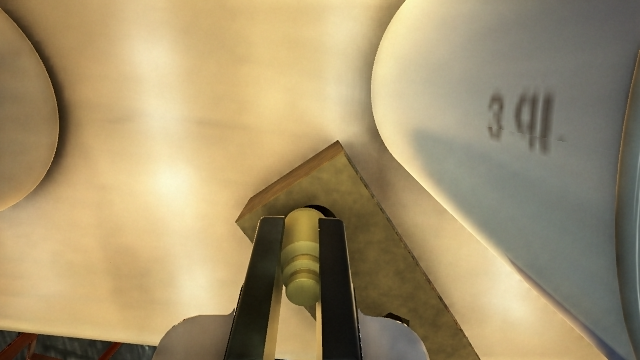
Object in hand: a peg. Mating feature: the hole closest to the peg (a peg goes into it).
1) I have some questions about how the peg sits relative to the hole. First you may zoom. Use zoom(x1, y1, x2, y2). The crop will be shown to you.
zoom(230, 150, 380, 300)
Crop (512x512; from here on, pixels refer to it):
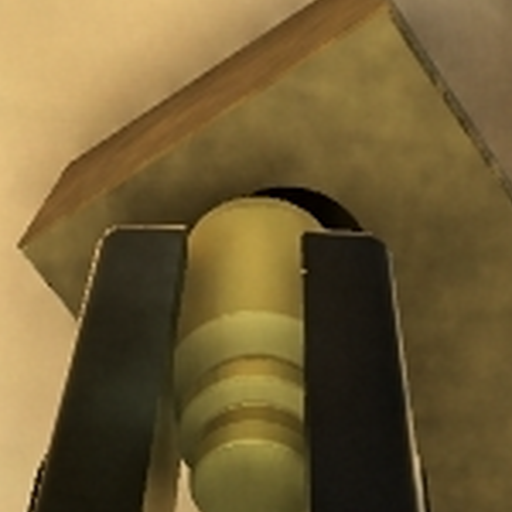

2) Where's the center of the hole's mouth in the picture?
(288, 268)

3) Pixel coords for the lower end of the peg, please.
(259, 259)

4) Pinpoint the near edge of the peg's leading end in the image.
(262, 192)

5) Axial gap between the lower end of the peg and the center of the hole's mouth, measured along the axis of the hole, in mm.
3 mm

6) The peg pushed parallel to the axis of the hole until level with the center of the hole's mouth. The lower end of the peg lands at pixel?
(260, 244)

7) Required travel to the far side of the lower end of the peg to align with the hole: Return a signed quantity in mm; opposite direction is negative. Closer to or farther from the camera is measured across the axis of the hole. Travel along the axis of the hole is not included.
2

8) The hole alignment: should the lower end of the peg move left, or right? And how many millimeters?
3 mm right

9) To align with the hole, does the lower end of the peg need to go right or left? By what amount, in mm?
3 mm right

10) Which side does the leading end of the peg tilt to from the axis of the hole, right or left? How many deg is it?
0.6° left

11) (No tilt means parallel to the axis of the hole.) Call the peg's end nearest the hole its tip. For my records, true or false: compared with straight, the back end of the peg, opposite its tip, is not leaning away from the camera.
False
